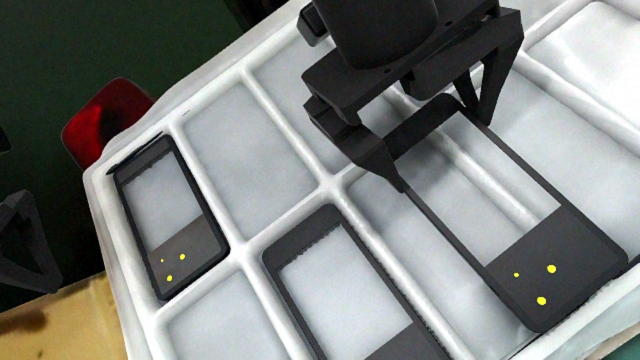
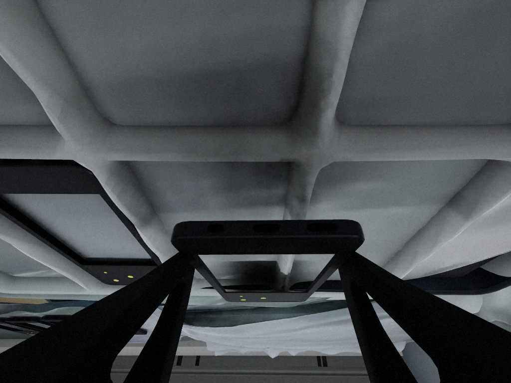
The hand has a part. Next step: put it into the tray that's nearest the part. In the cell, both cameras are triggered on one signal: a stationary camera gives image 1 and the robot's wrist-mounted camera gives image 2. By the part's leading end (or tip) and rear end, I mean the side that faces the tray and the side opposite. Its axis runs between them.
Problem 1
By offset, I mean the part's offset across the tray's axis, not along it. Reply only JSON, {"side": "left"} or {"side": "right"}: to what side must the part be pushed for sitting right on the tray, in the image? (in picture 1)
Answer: {"side": "left"}
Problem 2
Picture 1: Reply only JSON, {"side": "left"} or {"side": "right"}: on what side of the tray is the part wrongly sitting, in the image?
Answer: {"side": "right"}
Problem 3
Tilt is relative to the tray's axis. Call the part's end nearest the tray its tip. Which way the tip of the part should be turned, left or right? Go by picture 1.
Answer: It should be turned to the right.
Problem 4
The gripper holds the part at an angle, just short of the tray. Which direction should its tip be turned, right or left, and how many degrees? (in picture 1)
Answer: Right, 5.5 degrees
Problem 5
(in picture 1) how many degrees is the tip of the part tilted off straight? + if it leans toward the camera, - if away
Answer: -5.0°
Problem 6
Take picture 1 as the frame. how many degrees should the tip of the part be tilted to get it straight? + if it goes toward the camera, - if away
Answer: +5.0°
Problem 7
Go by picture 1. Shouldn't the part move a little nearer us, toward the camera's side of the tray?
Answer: Yes
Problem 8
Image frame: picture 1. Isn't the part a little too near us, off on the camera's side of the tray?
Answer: No
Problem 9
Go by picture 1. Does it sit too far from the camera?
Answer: Yes.
